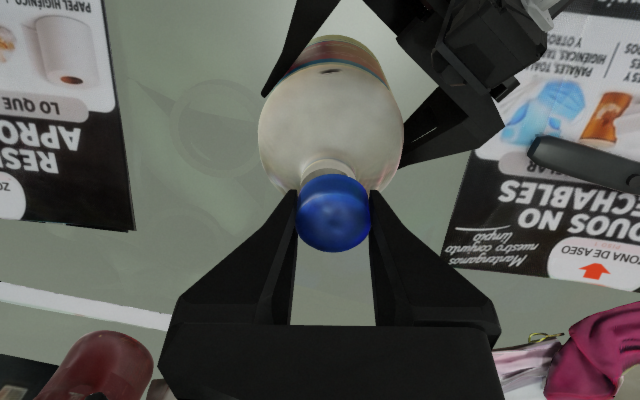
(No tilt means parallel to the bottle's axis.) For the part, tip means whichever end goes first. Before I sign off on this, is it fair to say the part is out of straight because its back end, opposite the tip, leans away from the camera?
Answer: Yes

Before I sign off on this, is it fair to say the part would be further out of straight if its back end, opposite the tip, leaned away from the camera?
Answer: Yes

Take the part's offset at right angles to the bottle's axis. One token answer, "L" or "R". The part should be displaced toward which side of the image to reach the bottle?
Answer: L
